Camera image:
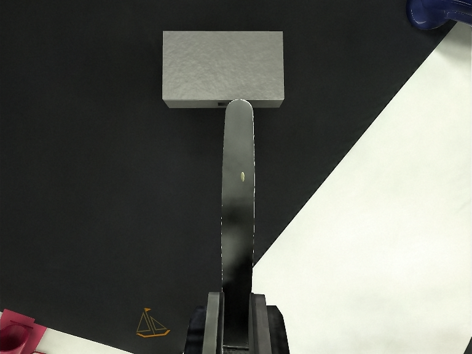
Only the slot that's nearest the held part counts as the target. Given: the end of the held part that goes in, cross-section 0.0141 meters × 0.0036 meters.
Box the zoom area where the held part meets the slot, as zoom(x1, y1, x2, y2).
zoom(180, 60, 340, 220)
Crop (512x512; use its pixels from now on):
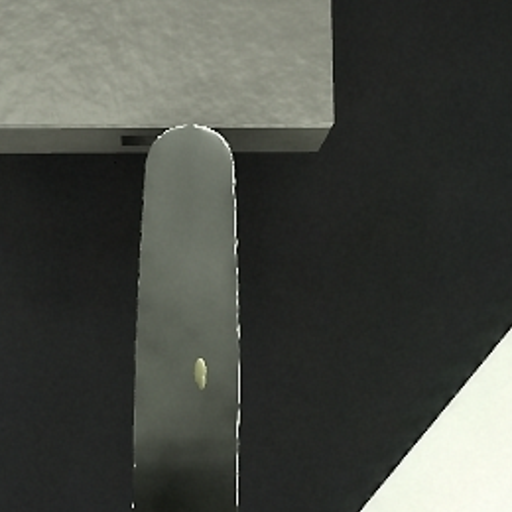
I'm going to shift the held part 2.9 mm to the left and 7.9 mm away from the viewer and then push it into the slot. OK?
Not yet. Tilt the held part's tail end 6° toward the viewer, pivoting on its leading end. Roll it 6° clockwise, as seen from its tail end. Then make that move, and guide it straight in.
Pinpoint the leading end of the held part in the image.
(190,128)
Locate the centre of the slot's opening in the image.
(170,140)
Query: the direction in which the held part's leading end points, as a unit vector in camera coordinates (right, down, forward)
[0.01, -1.00, -0.04]
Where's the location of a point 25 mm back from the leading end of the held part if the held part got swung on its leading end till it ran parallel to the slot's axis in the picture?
(192,305)
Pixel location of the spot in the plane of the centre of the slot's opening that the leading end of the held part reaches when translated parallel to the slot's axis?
(190,120)
